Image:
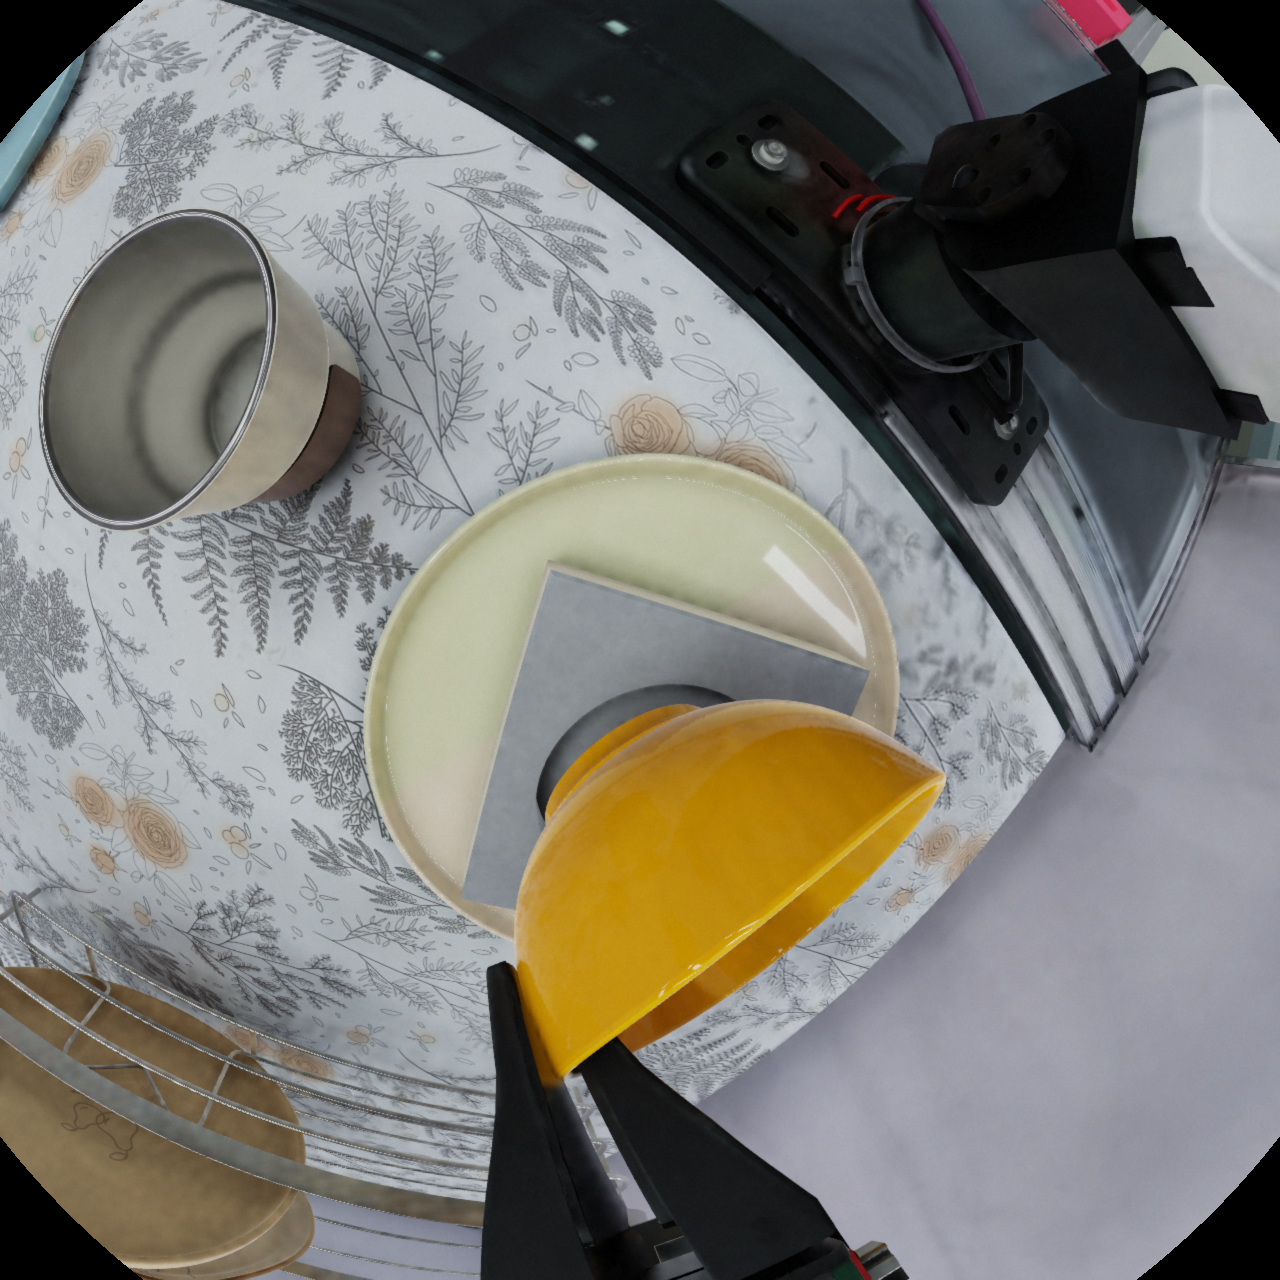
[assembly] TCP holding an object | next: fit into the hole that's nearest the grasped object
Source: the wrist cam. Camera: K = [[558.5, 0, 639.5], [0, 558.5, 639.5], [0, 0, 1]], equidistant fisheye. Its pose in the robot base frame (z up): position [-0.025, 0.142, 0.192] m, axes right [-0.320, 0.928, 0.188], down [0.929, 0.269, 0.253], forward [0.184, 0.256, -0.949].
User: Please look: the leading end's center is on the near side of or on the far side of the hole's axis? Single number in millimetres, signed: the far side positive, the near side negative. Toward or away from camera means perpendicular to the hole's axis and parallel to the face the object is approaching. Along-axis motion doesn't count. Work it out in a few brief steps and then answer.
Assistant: Leading end at (632, 778), hole at (662, 802)
Gap along the axis ≈ 26.9 mm
Pushed straight in, it lands at (617, 737)
Its miss has a component of 77.4 px to the near side
Scale that way ≈ 2.65 px/mm
Offset = 77.4 / 2.65 = 29.2 mm
Answer: -29.2
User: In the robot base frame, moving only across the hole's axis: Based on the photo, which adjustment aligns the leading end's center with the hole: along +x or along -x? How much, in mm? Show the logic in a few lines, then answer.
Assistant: Move right ≈ 5.6 mm, along [-0.62, 0.78, 0.00]
Move to the far side ≈ 29.2 mm, along [0.78, 0.62, 0.00]
x: 5.6 × -0.62 + 29.2 × 0.78 = 19.3 mm
Answer: +x, 19.3 mm
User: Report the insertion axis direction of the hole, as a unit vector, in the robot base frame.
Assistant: [0.00, 0.00, -1.00]
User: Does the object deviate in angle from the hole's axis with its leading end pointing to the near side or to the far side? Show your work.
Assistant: If it were straight, the object would be seen about 31° from end-on
It's seen about 63° from end-on
Its tail end leans 63 - 31 = 32° to the far side, so its leading end points to the near side
Answer: Near side
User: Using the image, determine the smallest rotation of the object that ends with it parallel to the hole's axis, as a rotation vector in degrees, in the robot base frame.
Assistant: [31, -16, 0]
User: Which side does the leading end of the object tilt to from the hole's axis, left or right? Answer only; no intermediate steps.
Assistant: Left
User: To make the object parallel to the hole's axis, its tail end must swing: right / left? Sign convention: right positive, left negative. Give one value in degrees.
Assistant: -14
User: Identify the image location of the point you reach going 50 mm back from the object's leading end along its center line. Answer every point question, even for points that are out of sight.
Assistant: (749, 924)
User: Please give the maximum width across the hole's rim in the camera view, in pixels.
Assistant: 249 px
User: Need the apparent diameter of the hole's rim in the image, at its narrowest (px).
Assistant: 205 px
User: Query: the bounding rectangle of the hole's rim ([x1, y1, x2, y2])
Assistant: [535, 684, 778, 897]
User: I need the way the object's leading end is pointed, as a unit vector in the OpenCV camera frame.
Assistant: [-0.55, -0.58, 0.60]
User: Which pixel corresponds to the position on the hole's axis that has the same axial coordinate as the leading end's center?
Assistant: (683, 848)
